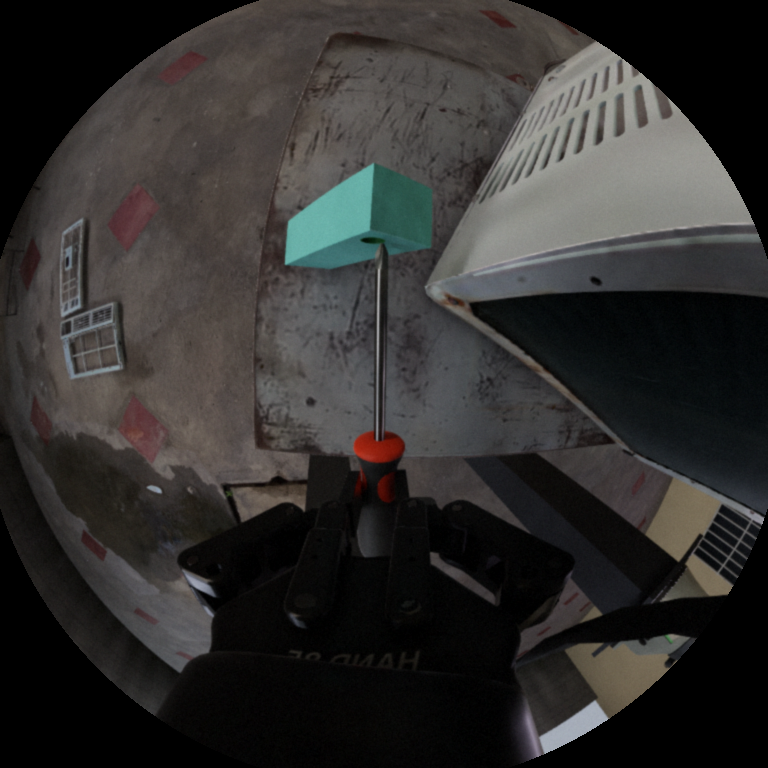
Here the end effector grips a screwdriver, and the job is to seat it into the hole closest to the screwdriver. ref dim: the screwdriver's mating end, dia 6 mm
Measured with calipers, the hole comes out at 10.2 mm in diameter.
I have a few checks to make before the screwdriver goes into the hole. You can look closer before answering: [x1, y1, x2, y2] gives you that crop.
[330, 210, 430, 310]
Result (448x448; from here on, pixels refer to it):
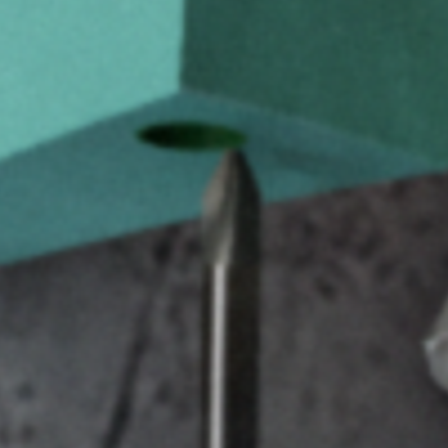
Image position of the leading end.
(233, 149)
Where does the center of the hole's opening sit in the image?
(191, 137)
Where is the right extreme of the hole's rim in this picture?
(243, 139)
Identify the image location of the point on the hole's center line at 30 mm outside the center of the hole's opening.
(177, 432)
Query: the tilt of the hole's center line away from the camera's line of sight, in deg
75 degrees
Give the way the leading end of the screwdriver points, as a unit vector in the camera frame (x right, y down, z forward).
[0.02, -0.94, -0.35]
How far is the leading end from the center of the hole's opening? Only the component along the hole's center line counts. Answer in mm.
1.1 mm
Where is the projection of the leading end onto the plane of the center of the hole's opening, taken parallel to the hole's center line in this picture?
(234, 139)
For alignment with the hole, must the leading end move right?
no
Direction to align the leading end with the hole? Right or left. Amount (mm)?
left, 4.2 mm
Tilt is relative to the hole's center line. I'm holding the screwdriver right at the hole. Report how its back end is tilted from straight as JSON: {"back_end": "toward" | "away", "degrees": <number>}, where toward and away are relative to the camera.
{"back_end": "away", "degrees": 6}
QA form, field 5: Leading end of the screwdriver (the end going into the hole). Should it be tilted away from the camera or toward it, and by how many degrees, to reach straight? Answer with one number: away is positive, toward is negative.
6°
